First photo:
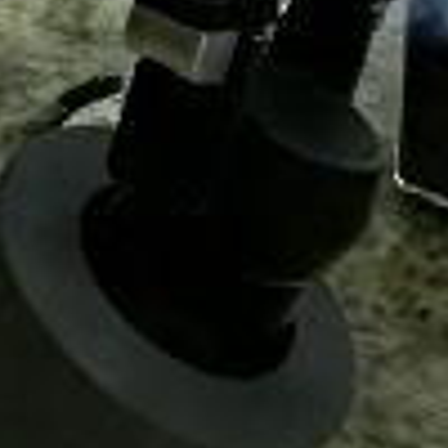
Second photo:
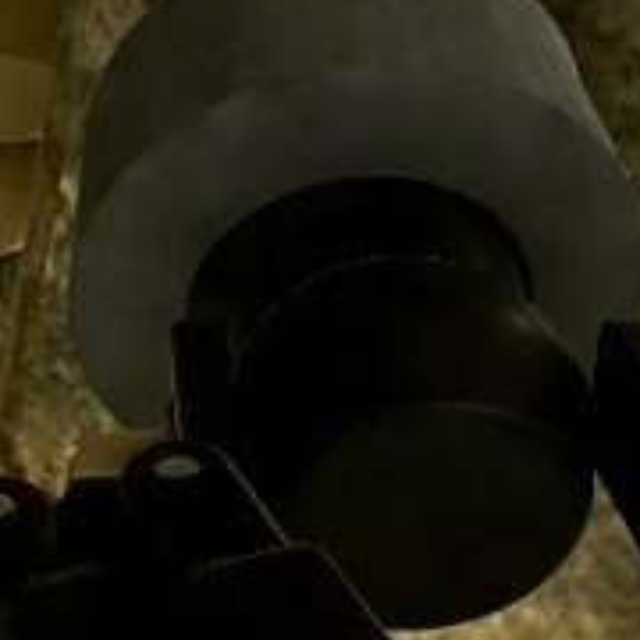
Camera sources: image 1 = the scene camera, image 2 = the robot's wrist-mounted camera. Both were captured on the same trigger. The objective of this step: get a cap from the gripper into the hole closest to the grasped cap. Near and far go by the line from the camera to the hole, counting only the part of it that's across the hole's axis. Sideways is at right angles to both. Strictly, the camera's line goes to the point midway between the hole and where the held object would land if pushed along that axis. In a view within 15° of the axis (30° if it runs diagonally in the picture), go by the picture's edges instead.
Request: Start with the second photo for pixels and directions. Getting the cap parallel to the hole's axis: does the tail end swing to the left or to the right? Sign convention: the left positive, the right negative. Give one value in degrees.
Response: 1

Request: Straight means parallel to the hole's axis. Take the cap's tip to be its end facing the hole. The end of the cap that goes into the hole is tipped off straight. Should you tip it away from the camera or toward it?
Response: toward

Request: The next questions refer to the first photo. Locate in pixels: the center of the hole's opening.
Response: (191,274)

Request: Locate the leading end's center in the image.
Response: (202,258)

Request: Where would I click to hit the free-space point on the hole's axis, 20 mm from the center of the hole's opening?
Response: (243,213)

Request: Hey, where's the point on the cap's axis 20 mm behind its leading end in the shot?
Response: (247,189)

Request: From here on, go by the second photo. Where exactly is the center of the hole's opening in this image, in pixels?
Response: (358,316)

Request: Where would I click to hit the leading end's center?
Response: (376,327)

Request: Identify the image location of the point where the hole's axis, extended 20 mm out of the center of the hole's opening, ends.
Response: (375,408)

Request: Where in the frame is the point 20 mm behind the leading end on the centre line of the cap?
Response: (396,410)

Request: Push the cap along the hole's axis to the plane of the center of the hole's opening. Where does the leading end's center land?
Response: (372,312)

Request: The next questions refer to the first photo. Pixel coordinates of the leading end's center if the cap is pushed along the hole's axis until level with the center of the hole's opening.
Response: (193,268)
